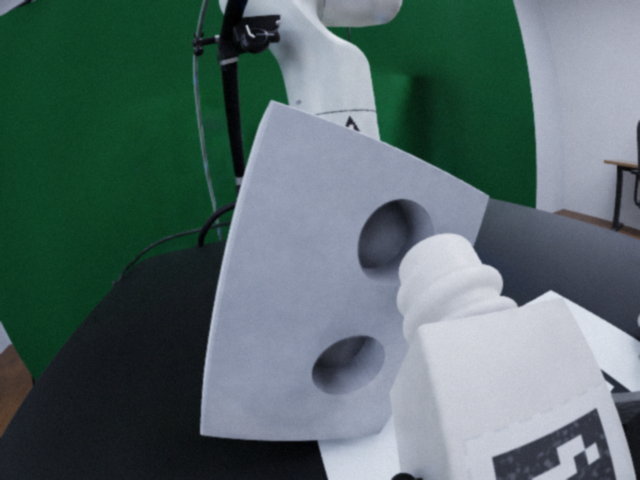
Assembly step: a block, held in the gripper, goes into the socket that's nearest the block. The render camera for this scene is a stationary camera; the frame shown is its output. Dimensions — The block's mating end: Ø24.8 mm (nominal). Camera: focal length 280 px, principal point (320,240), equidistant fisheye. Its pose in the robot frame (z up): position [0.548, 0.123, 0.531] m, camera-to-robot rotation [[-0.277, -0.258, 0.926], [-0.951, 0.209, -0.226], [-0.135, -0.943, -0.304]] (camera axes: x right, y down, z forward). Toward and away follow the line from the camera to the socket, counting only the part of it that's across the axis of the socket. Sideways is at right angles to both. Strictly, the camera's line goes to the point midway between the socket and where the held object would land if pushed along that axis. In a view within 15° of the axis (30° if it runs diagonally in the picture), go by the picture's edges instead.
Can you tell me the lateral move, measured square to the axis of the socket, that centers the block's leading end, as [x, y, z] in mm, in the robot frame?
[0.0, 1.5, 0.9]

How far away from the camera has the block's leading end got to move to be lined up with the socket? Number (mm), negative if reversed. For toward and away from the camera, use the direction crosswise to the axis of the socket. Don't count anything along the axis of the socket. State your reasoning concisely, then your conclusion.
Leading end at (436,263), socket at (398,244)
Gap along the axis ≈ 15.8 mm
Pushed straight in, it lands at (403,246)
Its miss has a component of 4.6 px away from the camera
Scale that way ≈ 2.7 px/mm
Offset = 4.6 / 2.7 = 1.7 mm
Final answer: -1.7

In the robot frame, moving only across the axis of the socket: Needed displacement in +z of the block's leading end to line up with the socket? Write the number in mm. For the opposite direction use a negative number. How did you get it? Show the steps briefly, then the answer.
Move down in the image ≈ 0.2 mm, along [0.00, 0.58, -0.81]
Move away from the camera ≈ -1.7 mm, along [0.00, -0.81, -0.58]
z: 0.2 × -0.81 + -1.7 × -0.58 = 0.8 mm
Final answer: 0.8

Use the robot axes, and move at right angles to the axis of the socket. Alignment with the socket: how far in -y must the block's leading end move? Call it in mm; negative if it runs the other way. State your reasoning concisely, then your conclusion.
Move down in the image ≈ 0.2 mm, along [0.00, 0.58, -0.81]
Move away from the camera ≈ -1.7 mm, along [0.00, -0.81, -0.58]
y: 0.2 × 0.58 + -1.7 × -0.81 = 1.5 mm
Final answer: -1.5

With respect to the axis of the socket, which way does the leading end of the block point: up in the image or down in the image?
up

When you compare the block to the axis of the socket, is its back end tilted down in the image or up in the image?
down

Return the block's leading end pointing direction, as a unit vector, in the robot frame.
[0.88, -0.28, 0.38]

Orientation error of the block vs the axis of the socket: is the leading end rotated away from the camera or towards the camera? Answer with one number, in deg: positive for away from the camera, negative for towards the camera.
1

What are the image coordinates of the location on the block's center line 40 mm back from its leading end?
(492,421)

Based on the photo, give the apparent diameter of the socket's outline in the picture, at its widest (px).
90 px

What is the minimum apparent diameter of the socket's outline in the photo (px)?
73 px

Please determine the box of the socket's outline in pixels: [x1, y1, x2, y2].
[357, 199, 434, 286]

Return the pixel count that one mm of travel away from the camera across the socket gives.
2.7

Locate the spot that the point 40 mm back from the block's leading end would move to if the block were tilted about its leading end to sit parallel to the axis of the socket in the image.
(576,343)
